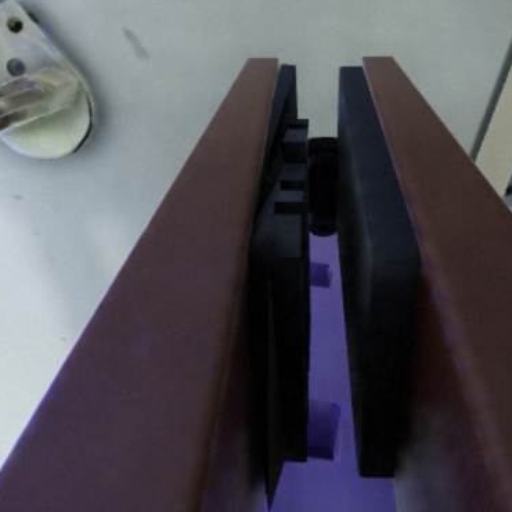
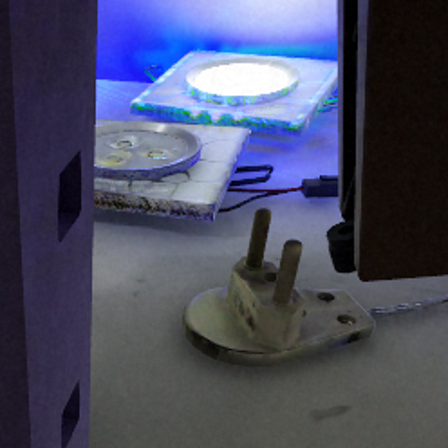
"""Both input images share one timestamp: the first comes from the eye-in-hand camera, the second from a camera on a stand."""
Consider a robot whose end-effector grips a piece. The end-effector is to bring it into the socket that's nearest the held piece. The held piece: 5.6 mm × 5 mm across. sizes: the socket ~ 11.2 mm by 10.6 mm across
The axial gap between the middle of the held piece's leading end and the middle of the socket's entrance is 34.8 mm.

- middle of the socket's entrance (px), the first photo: [309, 426]
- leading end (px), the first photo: [322, 225]
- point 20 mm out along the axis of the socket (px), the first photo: [325, 327]
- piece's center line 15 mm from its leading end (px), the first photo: [324, 158]
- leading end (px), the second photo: [329, 251]
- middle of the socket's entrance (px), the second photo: [70, 195]
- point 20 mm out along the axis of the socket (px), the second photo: [213, 210]
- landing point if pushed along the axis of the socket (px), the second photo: [75, 222]
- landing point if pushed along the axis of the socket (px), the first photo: [297, 397]

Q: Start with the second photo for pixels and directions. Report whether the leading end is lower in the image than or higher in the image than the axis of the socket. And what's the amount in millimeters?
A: lower, 3.8 mm

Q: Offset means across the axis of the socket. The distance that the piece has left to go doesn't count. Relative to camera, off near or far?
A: Far

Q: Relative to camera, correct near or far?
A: Near

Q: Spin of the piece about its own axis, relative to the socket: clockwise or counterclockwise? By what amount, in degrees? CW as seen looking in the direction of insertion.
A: counterclockwise, 4°
